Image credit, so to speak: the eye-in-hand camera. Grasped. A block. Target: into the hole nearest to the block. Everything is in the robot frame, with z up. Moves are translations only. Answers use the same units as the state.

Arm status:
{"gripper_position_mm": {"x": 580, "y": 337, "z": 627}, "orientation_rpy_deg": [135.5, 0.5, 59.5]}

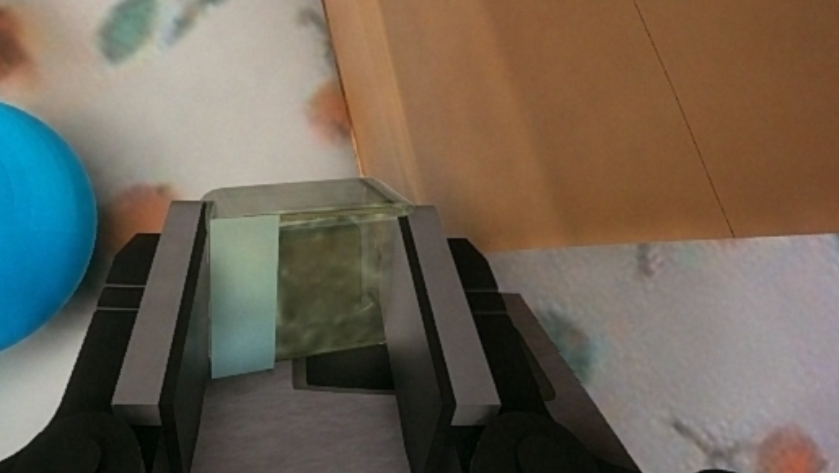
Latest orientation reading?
[135.5, 0.5, 59.5]

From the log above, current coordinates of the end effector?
{"x": 580, "y": 337, "z": 627}
